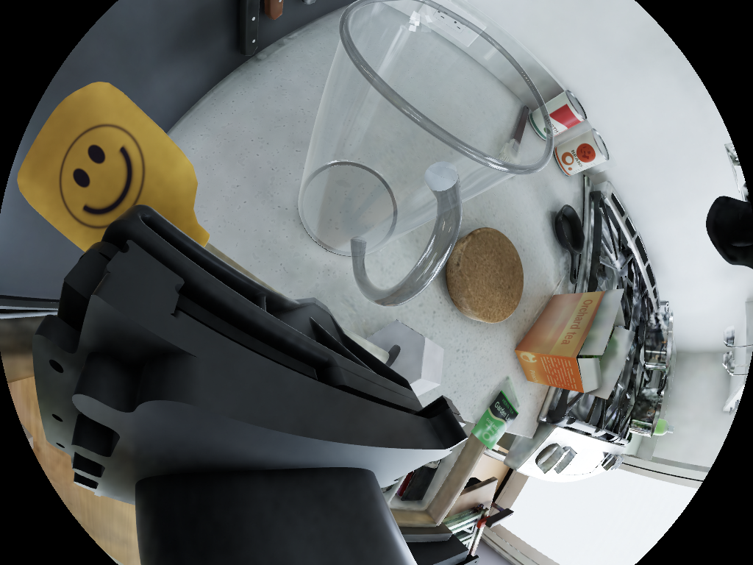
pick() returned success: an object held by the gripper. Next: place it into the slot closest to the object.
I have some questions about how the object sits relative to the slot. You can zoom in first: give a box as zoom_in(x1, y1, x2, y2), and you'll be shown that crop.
zoom_in(340, 310, 440, 410)
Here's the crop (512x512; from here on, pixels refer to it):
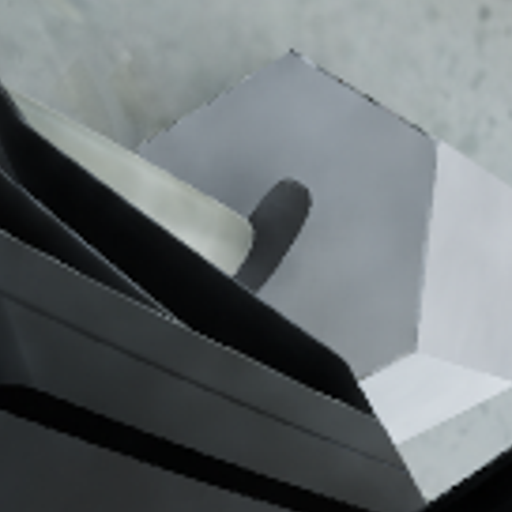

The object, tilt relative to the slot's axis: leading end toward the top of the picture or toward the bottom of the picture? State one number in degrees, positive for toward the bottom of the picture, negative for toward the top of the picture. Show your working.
Leading end at (220, 272)
10 mm back along its center line: (186, 255)
If it were straight, that would be at (183, 259)
The difference has a component of 4.4 px toward the top of the picture
At about 6.97 px/mm, that's 4.4 / 6.97 = 0.6 mm
Its tail end leans asin(0.6 / 10) = 3° that way, so its leading end points toward the bottom of the picture
Answer: 3
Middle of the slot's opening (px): (263, 240)
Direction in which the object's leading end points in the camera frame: [0.50, 0.49, 0.71]
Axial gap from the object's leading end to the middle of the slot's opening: 9.7 mm
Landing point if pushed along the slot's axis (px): (254, 285)
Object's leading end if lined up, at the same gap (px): (230, 226)
